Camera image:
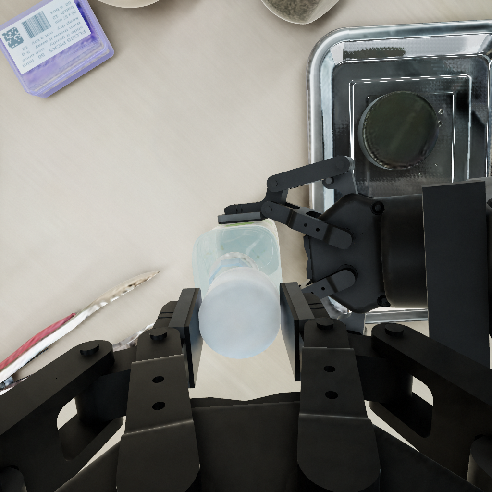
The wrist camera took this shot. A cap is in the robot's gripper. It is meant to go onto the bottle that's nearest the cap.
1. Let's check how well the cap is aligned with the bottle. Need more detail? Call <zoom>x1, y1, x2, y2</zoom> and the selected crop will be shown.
<zoom>160, 190, 340, 370</zoom>
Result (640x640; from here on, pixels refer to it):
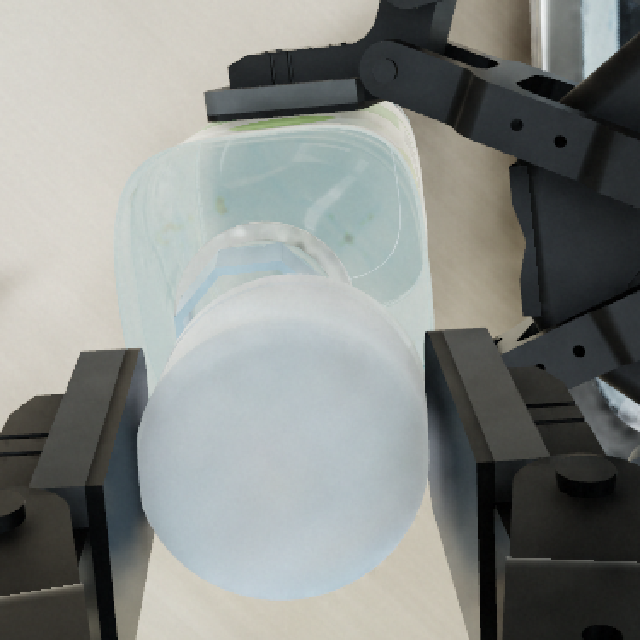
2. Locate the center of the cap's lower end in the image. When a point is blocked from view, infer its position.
[293, 403]
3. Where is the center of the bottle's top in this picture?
[257, 341]
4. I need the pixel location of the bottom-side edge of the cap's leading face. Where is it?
[293, 528]
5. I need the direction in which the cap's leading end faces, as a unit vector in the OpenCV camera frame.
[-0.03, -0.18, 0.98]
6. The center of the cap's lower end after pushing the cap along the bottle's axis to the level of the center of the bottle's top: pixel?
[290, 300]
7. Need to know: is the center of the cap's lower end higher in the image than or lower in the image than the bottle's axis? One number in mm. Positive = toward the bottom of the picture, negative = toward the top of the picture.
-6.8
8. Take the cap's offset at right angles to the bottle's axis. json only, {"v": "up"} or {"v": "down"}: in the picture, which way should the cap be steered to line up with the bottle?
{"v": "down"}
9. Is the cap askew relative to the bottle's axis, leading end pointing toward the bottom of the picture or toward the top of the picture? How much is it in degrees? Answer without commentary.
Up, 2°
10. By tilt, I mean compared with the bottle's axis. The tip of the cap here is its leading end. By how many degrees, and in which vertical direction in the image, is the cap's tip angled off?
2° up
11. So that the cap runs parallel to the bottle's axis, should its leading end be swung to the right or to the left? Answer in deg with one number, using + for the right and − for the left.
1
